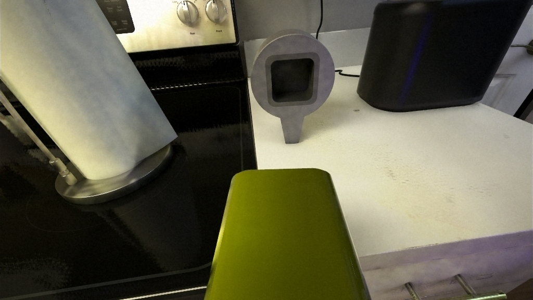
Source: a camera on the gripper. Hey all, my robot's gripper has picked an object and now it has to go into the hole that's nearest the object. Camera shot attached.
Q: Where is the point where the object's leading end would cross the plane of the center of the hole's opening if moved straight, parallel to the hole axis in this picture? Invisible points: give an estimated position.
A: (275, 87)
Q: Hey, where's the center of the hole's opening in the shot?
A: (292, 81)
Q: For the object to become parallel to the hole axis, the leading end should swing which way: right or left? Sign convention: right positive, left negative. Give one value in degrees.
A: -1
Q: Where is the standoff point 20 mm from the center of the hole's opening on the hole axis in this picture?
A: (293, 86)
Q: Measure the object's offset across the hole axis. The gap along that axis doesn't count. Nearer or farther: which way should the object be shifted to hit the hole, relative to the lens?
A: Nearer
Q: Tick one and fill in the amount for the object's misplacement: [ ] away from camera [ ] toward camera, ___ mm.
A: Away from camera, 3.0 mm
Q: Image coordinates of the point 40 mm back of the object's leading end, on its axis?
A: (284, 264)
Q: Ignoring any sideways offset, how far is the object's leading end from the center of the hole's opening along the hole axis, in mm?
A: Can't tell exactly from this far: probably 190 to 222 mm. A closer look would settle it.
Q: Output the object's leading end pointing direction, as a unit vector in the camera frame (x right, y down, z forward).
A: [0.03, -0.60, 0.80]
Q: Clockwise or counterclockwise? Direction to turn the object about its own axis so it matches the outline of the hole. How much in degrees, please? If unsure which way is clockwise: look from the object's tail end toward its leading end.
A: Counterclockwise, 1 degree
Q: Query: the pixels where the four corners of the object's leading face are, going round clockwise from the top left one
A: (233, 168), (329, 166), (320, 223), (245, 223)
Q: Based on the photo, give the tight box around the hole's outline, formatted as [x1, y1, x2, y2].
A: [269, 57, 314, 102]
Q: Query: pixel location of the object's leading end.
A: (281, 199)
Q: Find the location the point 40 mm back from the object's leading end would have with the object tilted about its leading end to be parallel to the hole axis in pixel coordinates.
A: (285, 264)
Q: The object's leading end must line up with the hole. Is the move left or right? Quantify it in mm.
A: Right, 25.6 mm
